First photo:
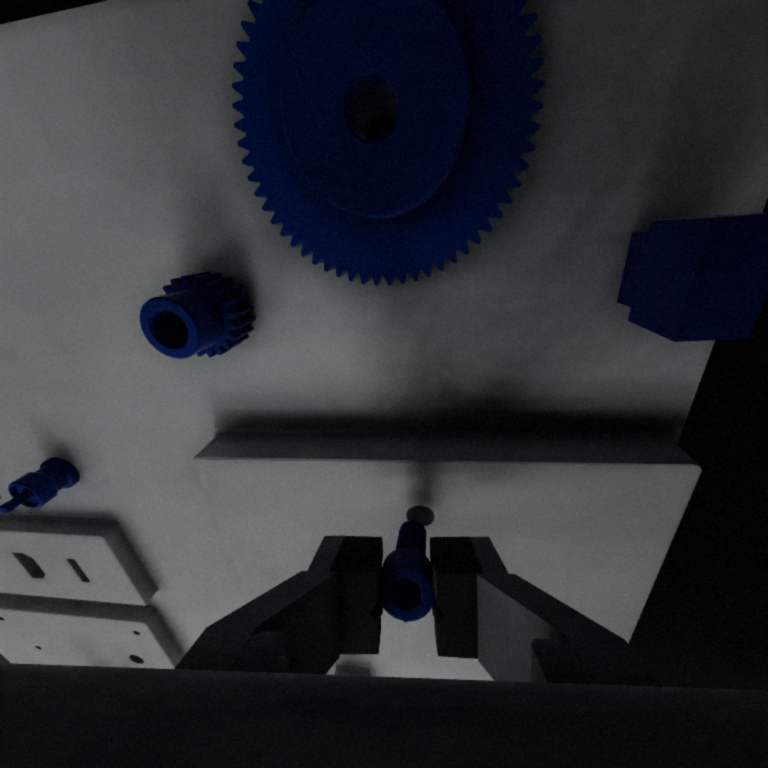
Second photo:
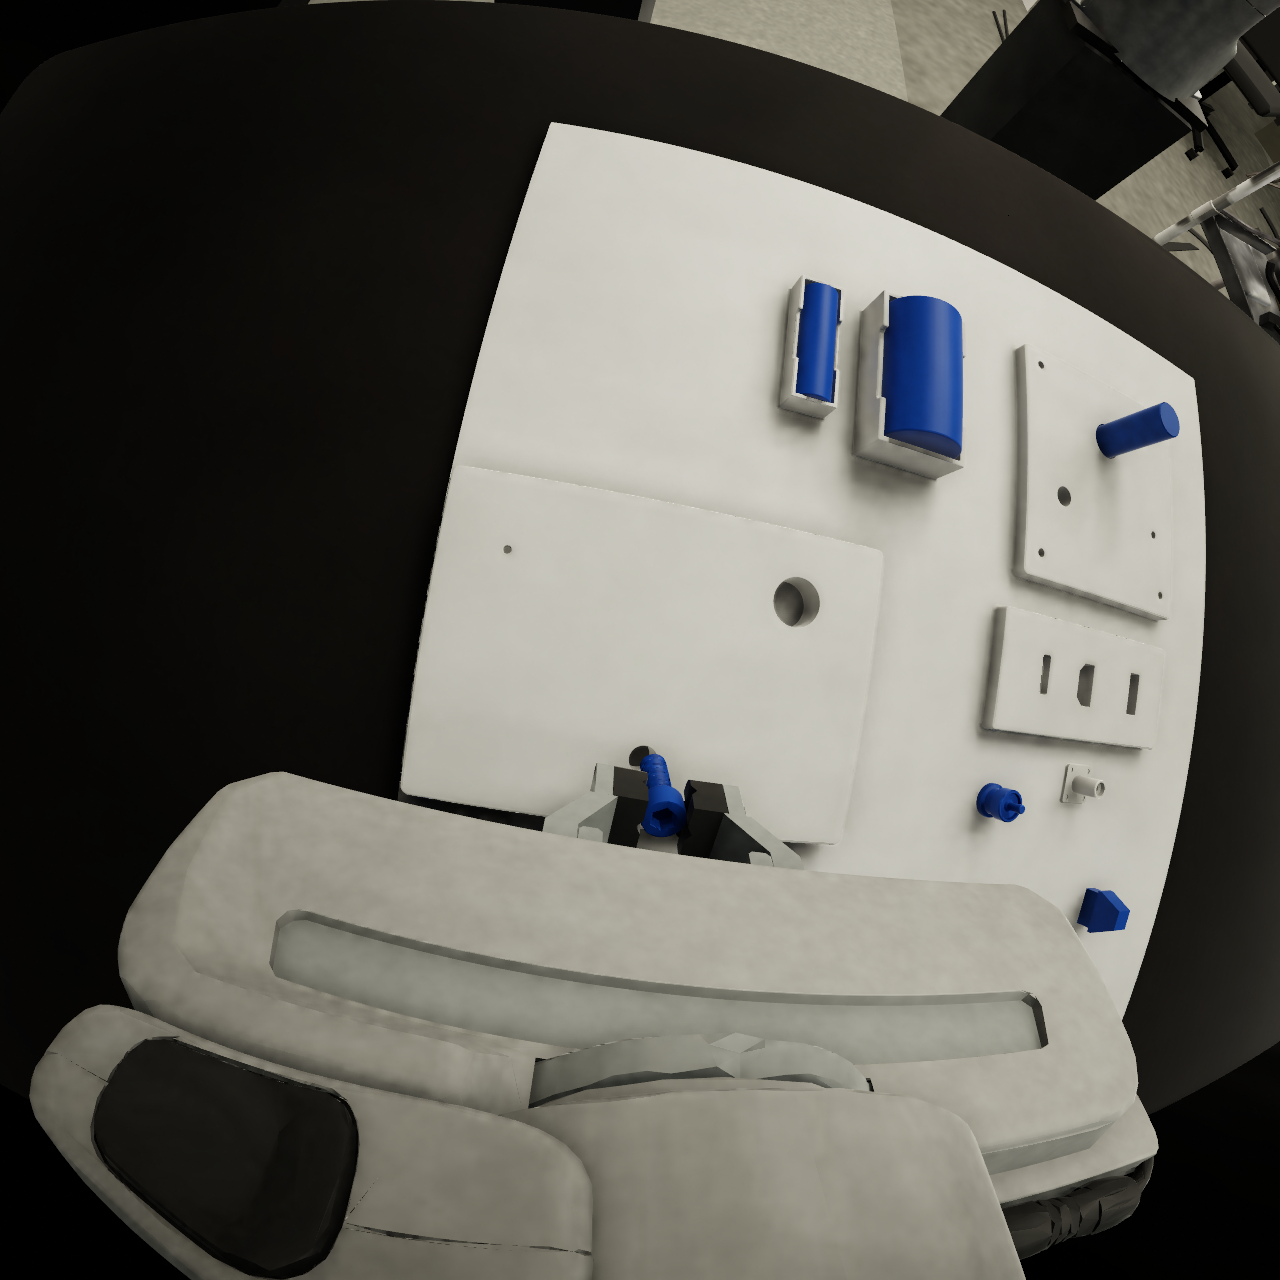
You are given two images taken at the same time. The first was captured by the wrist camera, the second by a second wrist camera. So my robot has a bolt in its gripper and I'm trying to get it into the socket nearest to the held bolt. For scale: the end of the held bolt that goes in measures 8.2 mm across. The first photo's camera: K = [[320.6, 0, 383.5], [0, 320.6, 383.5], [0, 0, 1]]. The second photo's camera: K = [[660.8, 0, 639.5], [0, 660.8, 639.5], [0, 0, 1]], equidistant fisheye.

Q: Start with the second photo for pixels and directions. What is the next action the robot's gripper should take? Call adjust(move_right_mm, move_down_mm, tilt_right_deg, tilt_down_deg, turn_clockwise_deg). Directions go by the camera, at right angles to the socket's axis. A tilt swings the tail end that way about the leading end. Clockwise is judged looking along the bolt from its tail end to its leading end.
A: adjust(-2.1, -0.6, 3, -23, 0)
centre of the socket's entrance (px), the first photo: (420, 516)
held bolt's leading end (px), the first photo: (412, 532)
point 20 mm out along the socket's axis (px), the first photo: (418, 575)
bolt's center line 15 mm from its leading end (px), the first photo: (409, 560)
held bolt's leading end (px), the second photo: (653, 765)
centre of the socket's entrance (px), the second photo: (642, 760)
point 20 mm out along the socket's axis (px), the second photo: (654, 771)
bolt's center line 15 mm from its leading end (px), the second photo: (658, 793)
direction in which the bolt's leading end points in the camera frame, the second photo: [-0.09, -0.37, 0.92]
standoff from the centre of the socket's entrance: 6.5 mm
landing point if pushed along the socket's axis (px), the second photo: (649, 761)
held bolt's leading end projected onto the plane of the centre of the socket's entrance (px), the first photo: (413, 515)
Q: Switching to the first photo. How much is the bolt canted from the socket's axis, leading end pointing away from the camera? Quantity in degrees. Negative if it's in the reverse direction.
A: 23
